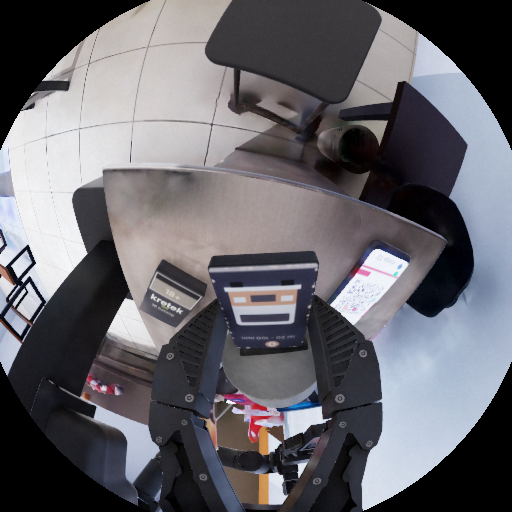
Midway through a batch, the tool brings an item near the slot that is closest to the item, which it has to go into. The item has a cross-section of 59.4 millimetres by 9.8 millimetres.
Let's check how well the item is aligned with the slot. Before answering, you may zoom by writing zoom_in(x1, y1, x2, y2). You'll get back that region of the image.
zoom_in(140, 230, 320, 410)
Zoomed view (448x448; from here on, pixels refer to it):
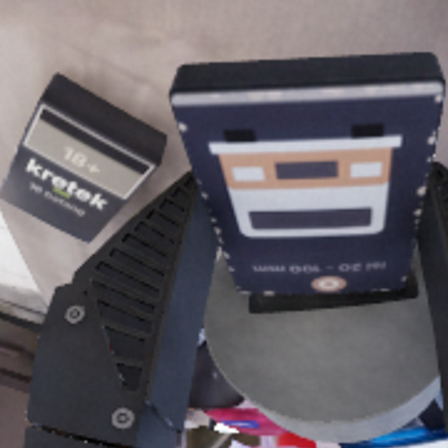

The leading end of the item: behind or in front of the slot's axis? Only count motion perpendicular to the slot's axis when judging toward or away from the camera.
Behind

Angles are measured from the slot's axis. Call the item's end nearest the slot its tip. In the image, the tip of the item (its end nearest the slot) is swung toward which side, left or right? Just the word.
left

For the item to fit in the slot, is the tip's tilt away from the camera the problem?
Yes
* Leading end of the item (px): (321, 283)
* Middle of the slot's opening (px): (332, 294)
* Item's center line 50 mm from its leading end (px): (315, 201)
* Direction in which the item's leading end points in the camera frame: [0.09, 0.80, 0.60]
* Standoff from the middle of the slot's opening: 3.8 mm
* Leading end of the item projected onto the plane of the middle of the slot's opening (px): (322, 287)
